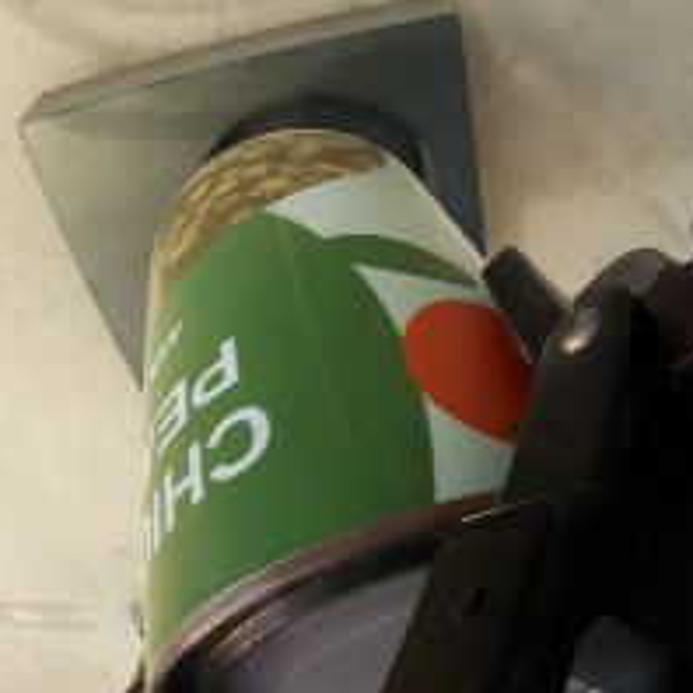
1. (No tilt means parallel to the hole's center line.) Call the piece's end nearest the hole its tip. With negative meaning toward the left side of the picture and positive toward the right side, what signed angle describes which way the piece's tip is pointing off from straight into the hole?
-4°

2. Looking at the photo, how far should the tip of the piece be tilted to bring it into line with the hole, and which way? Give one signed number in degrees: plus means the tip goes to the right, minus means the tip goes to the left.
4°

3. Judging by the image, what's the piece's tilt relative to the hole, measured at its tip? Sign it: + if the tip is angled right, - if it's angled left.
-4°

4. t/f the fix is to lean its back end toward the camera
false

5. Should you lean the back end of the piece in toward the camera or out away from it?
away

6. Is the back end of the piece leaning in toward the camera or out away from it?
toward

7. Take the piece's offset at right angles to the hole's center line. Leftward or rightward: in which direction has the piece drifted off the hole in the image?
Leftward

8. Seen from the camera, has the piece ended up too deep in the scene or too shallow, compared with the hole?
Too shallow

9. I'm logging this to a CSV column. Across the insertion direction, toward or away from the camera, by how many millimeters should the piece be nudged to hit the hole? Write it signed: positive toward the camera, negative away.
-4.7

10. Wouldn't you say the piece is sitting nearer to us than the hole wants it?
Yes
